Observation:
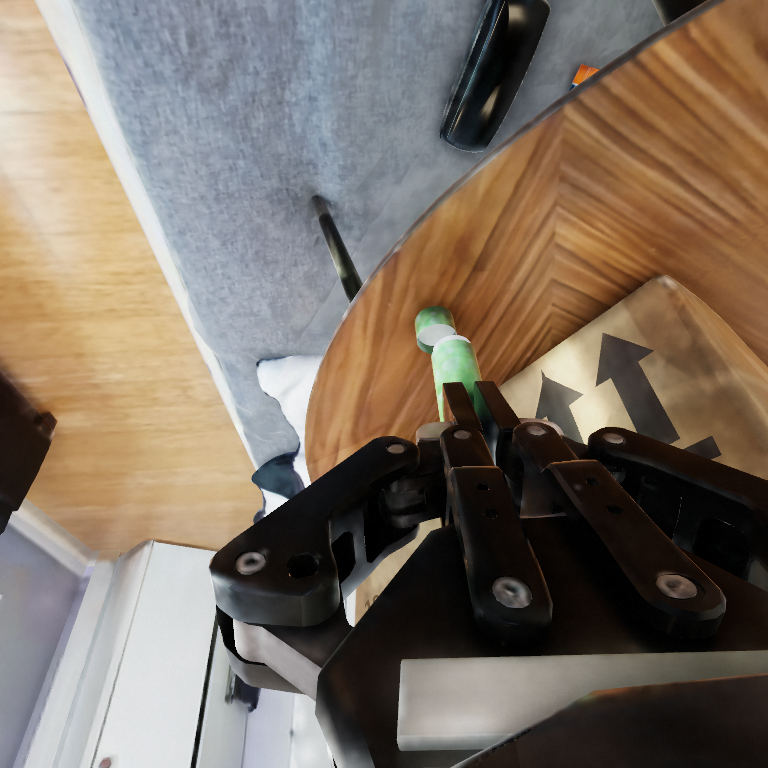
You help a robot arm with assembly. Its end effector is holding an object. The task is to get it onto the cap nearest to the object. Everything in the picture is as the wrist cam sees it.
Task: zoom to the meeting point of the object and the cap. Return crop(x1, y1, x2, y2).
crop(390, 270, 520, 400)
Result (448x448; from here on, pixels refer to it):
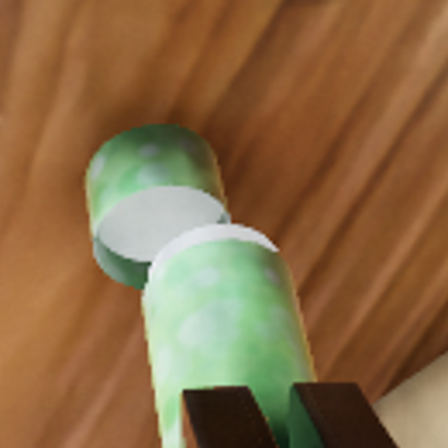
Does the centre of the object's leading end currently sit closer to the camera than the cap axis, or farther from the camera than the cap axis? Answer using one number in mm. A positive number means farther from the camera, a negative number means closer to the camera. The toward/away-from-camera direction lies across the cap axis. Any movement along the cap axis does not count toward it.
-6.4
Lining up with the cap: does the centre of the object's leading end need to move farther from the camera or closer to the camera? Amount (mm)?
Farther, 6.4 mm
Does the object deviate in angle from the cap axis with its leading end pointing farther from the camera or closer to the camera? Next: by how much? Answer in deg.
Closer, 0.7 degrees
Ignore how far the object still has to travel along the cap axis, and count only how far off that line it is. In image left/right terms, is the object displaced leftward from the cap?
No
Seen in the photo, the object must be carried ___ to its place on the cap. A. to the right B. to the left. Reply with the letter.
B
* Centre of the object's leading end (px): [212, 267]
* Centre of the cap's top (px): [158, 215]
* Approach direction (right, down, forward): [-0.04, -0.74, 0.68]
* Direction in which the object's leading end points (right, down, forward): [-0.04, -0.74, 0.67]
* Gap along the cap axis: 18.3 mm
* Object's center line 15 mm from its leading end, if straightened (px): [230, 356]
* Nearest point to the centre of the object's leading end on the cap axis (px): [175, 312]
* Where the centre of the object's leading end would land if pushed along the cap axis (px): [192, 171]
